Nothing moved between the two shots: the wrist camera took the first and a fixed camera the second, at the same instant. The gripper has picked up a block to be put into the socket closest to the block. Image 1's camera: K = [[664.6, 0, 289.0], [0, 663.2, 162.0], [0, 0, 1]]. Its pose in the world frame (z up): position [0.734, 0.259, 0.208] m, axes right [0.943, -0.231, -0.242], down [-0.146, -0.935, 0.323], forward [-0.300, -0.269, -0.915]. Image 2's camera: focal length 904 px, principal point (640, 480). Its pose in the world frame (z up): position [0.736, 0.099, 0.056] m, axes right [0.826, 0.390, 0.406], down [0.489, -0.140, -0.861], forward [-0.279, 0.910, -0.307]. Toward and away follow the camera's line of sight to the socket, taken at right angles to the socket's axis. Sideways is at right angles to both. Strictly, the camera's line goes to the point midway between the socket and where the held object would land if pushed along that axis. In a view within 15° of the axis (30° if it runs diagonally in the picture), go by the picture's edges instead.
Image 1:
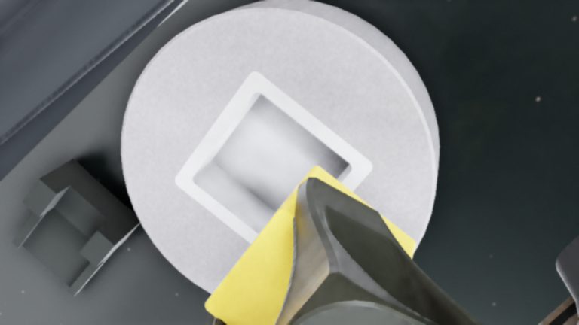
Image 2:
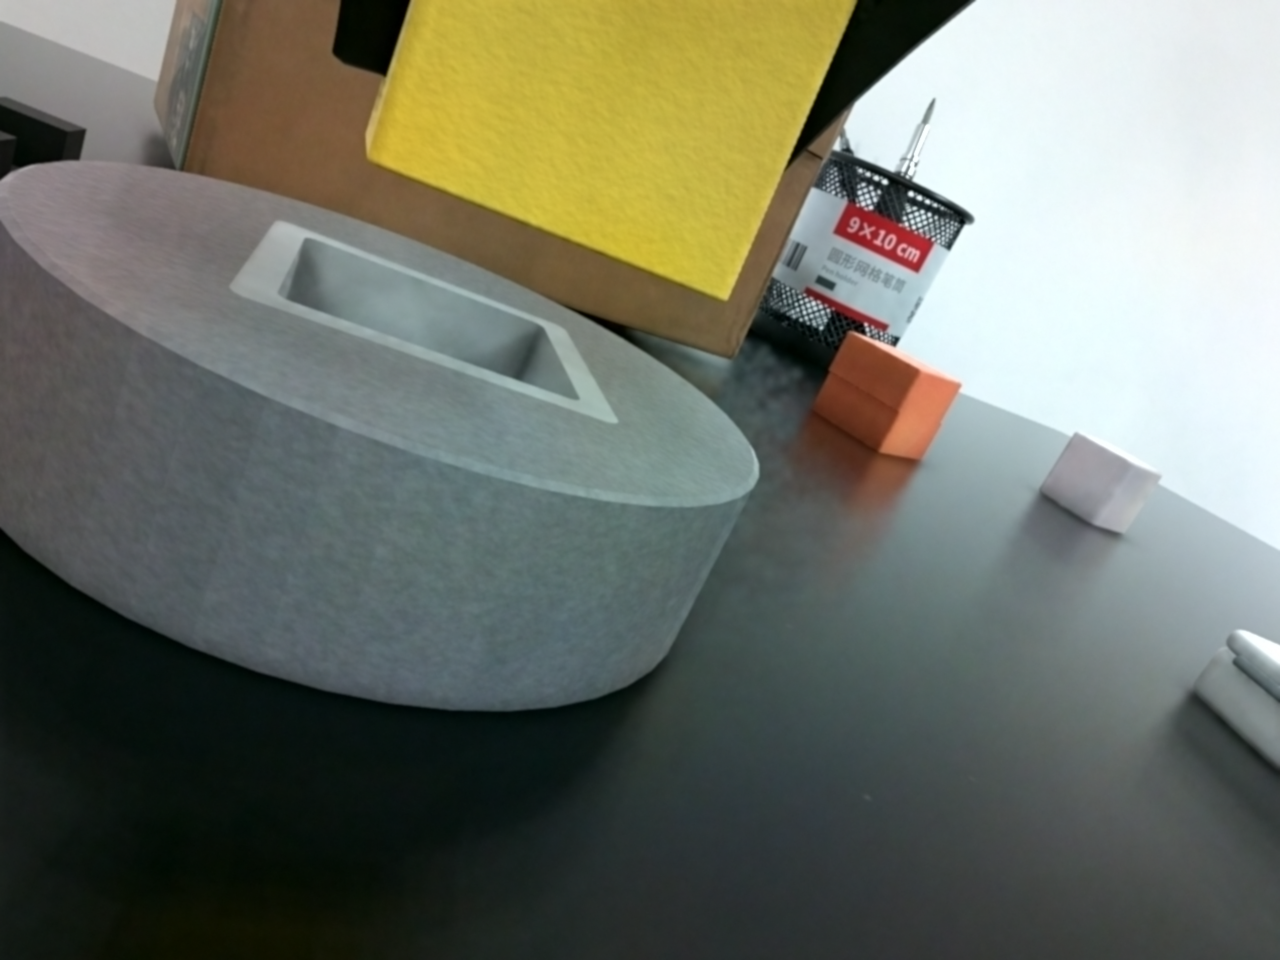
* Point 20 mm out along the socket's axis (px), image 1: (249, 198)
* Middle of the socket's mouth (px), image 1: (269, 174)
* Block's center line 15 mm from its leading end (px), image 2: (583, 71)
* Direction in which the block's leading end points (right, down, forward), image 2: [-0.38, 0.88, 0.28]
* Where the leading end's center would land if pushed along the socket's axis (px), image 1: (340, 218)
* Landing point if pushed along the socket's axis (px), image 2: (467, 380)
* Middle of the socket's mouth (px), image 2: (433, 313)

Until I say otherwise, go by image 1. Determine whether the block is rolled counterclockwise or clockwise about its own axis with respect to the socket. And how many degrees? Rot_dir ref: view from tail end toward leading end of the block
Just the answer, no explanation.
1 deg counterclockwise

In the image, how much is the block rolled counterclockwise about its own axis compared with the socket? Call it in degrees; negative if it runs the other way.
1

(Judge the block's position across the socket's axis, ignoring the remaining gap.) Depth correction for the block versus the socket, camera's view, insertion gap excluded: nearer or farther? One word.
nearer
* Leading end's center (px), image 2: (532, 214)
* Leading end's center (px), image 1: (328, 247)

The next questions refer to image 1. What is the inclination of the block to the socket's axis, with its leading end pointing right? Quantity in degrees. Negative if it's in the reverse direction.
2

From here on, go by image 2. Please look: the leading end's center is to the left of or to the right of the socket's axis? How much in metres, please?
0.0066 m right

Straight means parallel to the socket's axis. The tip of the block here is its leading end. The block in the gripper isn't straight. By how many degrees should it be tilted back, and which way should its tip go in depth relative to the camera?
2°, tip away from the camera

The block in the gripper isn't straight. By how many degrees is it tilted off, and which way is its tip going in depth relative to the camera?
2°, tip toward the camera

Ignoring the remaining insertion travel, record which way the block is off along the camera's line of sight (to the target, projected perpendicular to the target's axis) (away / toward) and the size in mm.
Toward, 24.4 mm
